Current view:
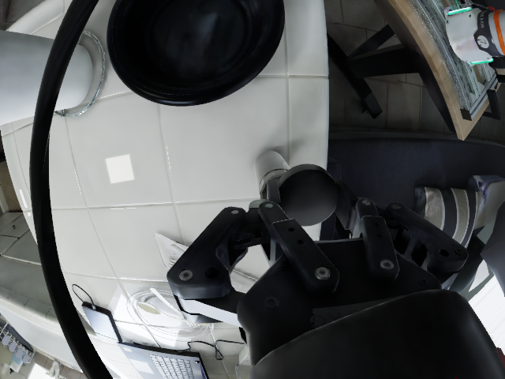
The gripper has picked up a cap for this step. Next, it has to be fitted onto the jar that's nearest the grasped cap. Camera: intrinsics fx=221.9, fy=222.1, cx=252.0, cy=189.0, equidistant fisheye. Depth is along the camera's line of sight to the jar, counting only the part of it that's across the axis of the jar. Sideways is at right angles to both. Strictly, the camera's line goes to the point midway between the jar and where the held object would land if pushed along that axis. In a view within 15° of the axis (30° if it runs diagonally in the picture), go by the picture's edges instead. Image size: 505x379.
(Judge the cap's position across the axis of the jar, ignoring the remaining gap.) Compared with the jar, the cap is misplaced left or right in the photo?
Right
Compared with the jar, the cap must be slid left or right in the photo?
Left
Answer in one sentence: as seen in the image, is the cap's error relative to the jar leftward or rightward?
Its error is rightward.
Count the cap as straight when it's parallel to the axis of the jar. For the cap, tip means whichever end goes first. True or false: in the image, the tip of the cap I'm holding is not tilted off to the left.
True
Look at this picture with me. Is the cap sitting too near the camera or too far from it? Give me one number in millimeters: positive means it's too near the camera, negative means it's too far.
+6 mm
